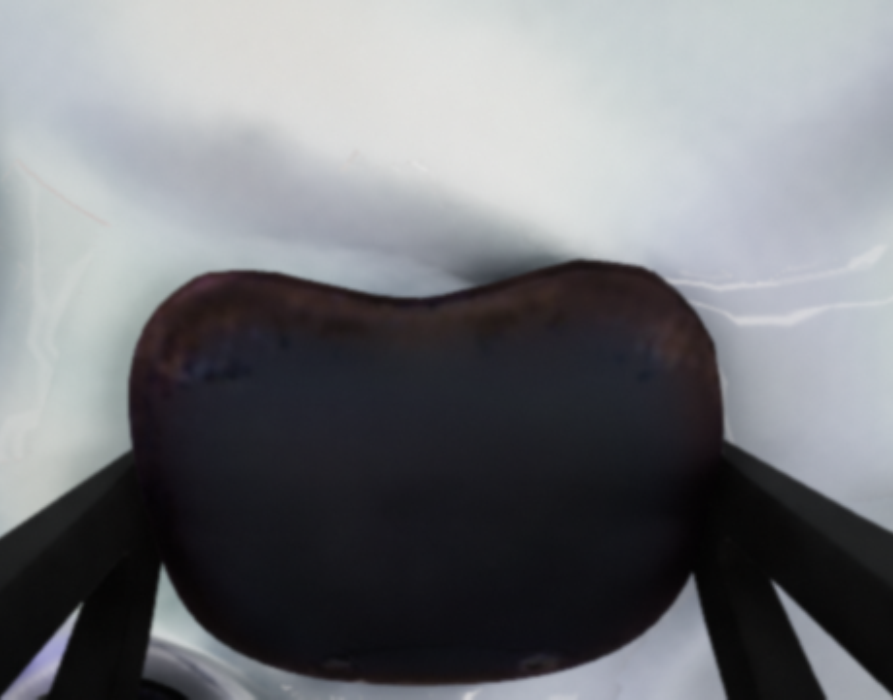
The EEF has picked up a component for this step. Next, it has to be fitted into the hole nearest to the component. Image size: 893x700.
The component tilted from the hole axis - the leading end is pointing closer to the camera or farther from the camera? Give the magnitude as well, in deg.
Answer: 1° closer

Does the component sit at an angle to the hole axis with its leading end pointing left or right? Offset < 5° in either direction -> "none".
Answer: none

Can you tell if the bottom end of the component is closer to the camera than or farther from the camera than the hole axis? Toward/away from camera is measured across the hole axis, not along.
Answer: Closer

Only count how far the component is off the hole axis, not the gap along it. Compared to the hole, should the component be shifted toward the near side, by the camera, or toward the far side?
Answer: Toward the far side, 8 mm.

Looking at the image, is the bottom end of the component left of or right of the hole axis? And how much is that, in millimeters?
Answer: 5 mm right

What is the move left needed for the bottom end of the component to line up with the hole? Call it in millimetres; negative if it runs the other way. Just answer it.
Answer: 5

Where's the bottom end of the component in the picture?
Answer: (420, 492)

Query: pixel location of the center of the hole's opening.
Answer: (383, 513)

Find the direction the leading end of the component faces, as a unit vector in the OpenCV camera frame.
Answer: [0.03, -0.56, 0.83]

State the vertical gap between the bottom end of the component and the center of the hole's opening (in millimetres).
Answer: 4

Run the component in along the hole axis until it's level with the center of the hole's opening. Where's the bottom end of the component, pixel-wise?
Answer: (420, 473)

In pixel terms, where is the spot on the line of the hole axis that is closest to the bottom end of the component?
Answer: (381, 532)
